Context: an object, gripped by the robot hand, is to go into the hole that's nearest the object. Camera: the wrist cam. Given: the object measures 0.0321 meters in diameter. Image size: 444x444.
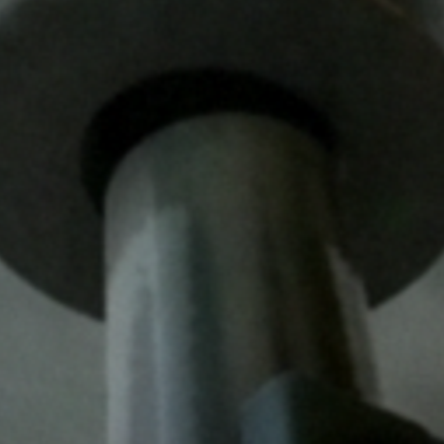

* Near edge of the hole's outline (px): x=219, y=68
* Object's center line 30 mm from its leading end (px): x=244, y=374
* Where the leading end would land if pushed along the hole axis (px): x=226, y=180

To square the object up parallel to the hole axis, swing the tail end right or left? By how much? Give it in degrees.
Left, 7°

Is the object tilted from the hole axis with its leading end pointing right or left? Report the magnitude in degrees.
Left, 7°
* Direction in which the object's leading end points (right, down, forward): [-0.12, -0.66, 0.74]
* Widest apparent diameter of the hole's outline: 266 px
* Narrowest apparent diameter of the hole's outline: 195 px
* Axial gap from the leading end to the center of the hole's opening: 3.9 mm

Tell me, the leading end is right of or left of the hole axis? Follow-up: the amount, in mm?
Right, 2.0 mm

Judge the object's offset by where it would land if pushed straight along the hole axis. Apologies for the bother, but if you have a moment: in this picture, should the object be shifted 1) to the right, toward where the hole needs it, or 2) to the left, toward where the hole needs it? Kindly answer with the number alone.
2
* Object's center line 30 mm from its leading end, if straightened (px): x=212, y=374
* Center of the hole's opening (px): x=212, y=172
